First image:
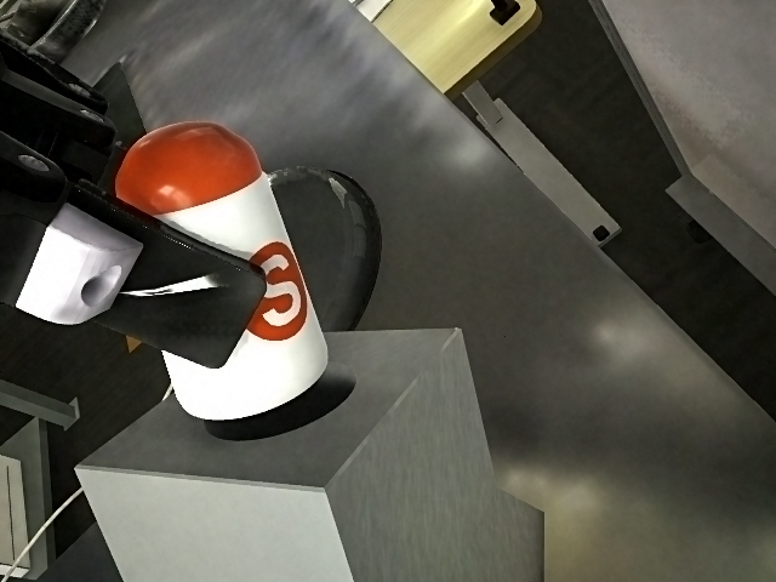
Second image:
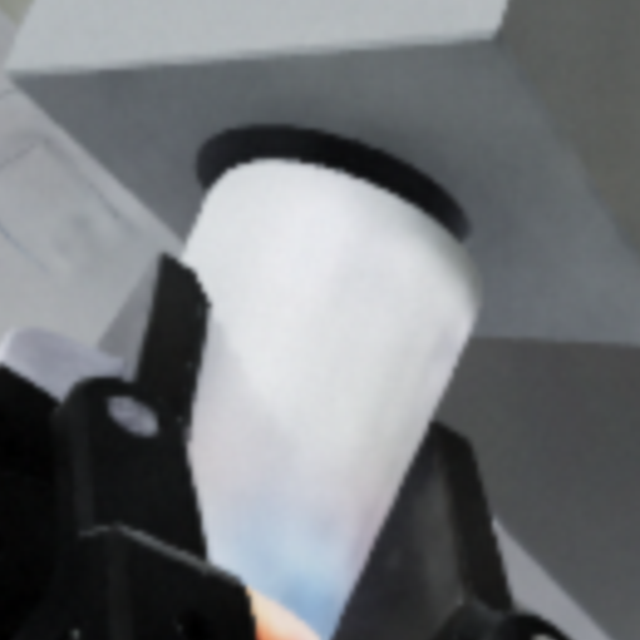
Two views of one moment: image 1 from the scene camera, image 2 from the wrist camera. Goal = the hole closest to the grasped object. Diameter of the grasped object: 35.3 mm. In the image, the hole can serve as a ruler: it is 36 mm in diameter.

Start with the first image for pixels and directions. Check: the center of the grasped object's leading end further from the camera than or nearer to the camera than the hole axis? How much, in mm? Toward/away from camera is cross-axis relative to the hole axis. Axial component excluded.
2.6 mm further

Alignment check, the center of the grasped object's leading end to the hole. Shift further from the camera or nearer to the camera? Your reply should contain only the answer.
Nearer

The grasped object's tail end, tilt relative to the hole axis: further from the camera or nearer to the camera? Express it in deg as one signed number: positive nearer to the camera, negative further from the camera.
5

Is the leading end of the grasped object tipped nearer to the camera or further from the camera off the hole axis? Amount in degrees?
5° further

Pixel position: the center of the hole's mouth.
x=280, y=397

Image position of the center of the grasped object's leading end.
x=255, y=376

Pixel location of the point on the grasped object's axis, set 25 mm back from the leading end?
x=222, y=278

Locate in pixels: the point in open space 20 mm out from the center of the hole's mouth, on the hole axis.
x=255, y=318

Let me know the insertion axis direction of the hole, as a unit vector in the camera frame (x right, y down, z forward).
[0.24, 0.92, 0.32]

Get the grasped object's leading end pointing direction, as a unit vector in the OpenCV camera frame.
[0.21, 0.89, 0.40]

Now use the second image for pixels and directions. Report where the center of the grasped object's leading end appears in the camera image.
x=346, y=244

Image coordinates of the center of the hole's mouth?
x=331, y=206

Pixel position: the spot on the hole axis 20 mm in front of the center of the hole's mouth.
x=284, y=350

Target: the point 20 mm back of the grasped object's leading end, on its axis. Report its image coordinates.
x=284, y=388

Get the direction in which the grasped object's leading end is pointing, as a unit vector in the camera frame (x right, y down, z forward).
[0.39, -0.83, 0.40]

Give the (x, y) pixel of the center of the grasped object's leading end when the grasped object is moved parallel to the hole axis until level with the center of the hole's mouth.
x=360, y=202

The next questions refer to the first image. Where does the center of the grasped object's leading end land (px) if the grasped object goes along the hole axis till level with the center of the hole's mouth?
x=262, y=398

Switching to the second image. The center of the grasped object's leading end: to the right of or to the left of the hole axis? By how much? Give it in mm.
3.2 mm right

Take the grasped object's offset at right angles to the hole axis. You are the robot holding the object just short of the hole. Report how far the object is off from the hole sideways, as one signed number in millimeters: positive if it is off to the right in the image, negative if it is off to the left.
+3.2 mm
